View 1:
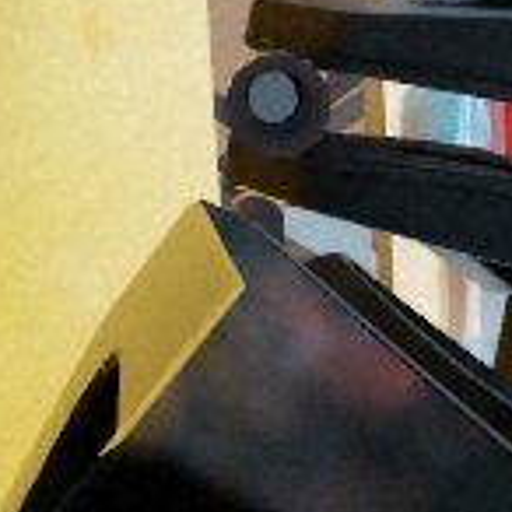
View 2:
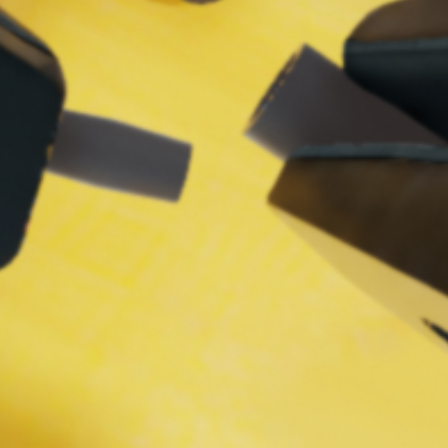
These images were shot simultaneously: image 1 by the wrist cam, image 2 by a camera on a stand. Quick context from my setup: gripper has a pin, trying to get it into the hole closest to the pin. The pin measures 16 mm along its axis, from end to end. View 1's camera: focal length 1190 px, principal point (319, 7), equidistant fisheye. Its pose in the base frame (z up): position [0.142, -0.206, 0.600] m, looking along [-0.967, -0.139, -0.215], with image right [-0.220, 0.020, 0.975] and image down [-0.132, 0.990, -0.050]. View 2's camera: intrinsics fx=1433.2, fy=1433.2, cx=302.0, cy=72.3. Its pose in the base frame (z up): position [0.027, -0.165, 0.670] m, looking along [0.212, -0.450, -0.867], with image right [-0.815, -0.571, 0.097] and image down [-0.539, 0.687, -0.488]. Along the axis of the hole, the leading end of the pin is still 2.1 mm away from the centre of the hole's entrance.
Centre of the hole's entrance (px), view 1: (277, 106)
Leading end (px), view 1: (255, 221)
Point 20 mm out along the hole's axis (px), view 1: (282, 128)
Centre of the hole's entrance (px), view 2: (273, 88)
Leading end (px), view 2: (184, 173)
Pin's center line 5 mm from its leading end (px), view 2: (117, 156)
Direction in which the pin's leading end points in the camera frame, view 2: [0.95, 0.26, 0.17]
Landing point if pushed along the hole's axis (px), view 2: (207, 188)
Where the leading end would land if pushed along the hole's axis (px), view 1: (255, 217)

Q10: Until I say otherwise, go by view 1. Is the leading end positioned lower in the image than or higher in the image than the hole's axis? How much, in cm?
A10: Lower, 0.89 cm

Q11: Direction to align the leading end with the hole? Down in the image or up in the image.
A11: Up

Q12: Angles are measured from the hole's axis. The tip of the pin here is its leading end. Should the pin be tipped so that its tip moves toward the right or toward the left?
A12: Its tip should move toward the left.

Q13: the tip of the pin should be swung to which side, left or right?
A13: left

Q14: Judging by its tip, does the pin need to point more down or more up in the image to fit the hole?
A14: down

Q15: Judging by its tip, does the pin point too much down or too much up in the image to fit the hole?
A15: up
